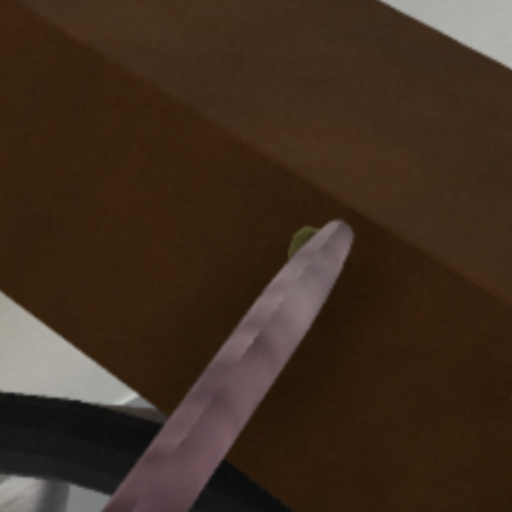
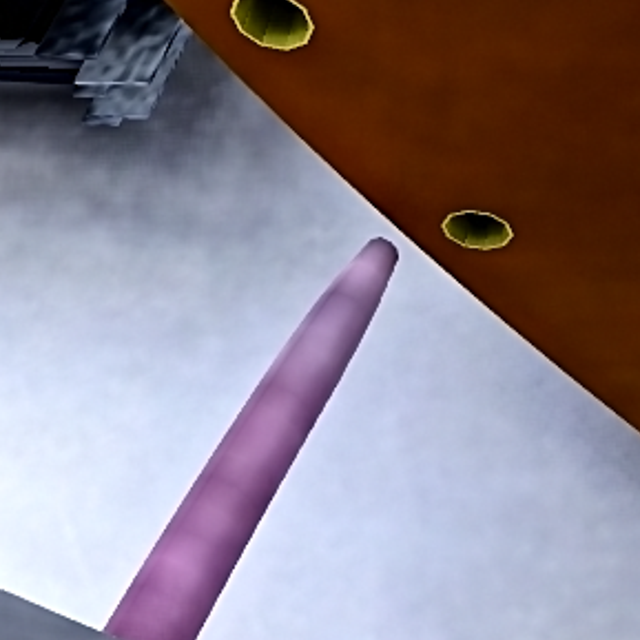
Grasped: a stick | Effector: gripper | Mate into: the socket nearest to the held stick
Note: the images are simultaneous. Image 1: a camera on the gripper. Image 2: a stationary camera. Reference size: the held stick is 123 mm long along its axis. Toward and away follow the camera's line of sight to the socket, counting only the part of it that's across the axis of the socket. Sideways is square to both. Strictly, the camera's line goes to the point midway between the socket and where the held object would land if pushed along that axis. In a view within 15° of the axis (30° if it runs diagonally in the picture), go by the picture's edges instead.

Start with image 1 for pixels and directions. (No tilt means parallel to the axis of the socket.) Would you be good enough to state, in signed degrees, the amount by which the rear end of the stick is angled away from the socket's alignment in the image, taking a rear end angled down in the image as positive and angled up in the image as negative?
+19°
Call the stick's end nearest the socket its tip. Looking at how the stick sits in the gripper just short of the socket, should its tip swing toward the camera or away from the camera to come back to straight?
Its tip should swing 21° toward the camera.
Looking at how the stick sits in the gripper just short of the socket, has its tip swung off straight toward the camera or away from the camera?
Its tip has swung 21° away from the camera.
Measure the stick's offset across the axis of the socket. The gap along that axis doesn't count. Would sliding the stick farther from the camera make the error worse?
No
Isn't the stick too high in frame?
Yes
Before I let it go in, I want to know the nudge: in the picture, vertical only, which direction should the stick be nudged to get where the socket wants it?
Down
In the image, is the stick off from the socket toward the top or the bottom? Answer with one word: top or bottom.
top
